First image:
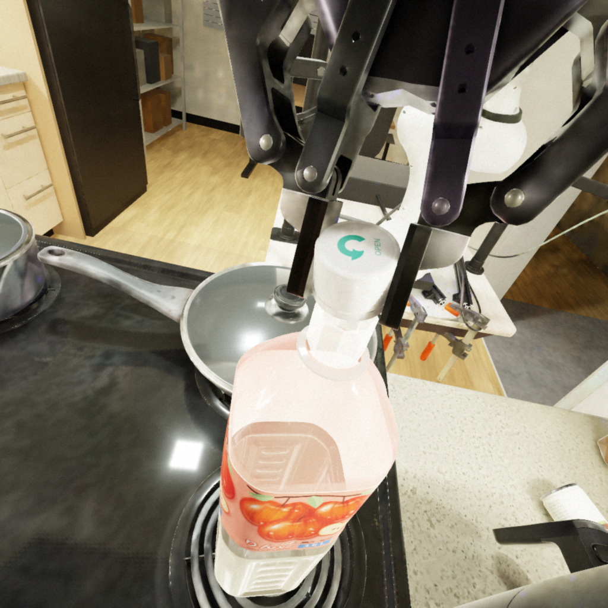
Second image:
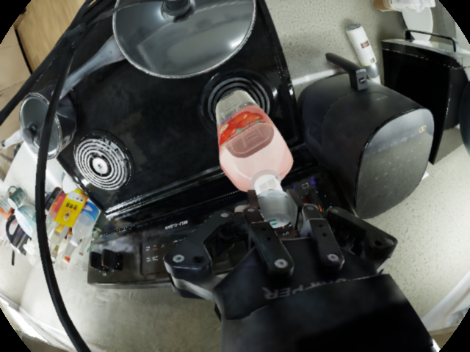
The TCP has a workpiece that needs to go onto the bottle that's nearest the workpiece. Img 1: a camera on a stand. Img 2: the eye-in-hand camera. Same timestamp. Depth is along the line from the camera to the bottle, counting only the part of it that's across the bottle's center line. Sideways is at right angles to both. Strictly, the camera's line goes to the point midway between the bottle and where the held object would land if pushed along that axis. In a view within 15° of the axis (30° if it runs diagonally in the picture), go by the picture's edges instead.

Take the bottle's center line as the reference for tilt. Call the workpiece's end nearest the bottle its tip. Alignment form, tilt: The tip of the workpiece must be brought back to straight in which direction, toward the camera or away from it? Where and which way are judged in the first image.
The tip must be brought back 13° toward the camera.

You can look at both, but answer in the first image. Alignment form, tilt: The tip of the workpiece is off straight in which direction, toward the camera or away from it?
The tip is off straight by 13° away from the camera.

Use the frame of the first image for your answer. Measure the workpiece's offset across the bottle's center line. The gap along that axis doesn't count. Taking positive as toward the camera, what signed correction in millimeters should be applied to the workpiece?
+5.4 mm

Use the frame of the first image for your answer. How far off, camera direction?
5.4 mm too far from the camera.

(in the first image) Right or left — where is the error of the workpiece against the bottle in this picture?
Left

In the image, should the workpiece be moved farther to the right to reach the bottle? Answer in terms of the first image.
Yes

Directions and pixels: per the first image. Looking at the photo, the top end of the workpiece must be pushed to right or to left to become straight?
right
